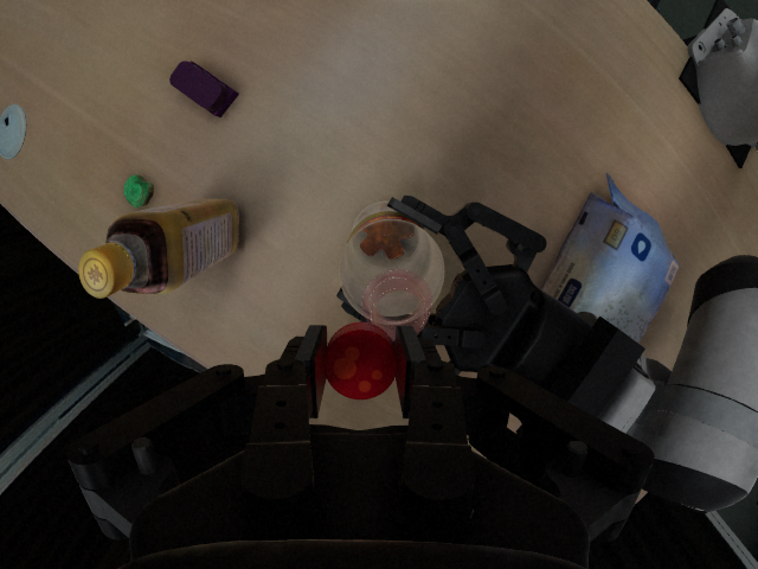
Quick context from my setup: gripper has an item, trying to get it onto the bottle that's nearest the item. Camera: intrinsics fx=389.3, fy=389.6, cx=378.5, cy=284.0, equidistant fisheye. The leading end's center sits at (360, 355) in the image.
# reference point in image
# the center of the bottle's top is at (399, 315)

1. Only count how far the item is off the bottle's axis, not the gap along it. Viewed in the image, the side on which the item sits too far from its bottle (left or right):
Left

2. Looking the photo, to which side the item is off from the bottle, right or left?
Left

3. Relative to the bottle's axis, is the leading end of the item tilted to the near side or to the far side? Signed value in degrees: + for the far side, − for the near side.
11

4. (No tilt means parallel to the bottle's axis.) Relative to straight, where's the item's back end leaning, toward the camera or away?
It's leaning toward the camera.

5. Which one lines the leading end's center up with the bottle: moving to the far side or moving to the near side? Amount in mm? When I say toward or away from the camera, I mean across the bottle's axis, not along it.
14.4 mm to the near side

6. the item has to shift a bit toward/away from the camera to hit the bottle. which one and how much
toward, 14.4 mm
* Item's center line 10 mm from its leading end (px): (361, 362)
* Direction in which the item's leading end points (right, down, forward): [-0.05, -0.09, 0.99]
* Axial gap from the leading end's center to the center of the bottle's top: 6.5 mm
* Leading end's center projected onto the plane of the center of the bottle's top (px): (361, 349)
